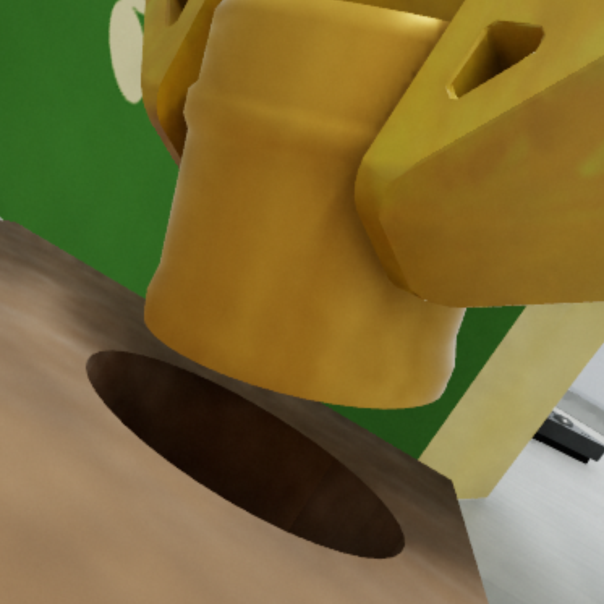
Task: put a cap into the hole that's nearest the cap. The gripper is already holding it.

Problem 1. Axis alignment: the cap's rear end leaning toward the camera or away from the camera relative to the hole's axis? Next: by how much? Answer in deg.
toward, 9 deg

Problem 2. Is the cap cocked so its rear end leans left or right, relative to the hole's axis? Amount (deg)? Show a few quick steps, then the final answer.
Lower end at (291, 344)
30 mm back along its center line: (368, 62)
If it were straight, that would be at (442, 93)
The difference has a component of 77.3 px left
At about 9.99 px/mm, that's 77.3 / 9.99 = 7.7 mm
Its rear end leans asin(7.7 / 30) = 15° that way, so its lower end points right
Answer: left, 15 deg

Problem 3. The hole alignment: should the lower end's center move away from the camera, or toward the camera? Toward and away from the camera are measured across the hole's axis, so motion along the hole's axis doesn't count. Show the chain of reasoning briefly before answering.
Lower end at (291, 344), hole at (245, 443)
Gap along the axis ≈ 10.0 mm
Pushed straight in, it lands at (246, 419)
Its miss has a component of 21.6 px away from the camera
Scale that way ≈ 2.29 px/mm
Offset = 21.6 / 2.29 = 9.4 mm
Answer: toward
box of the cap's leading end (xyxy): [143, 295, 444, 408]
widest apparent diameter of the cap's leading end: 309 px
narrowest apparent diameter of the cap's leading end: 86 px
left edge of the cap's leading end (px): (149, 304)
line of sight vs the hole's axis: 75 deg
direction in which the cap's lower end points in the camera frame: [-0.19, 0.91, 0.36]
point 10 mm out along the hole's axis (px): (295, 361)
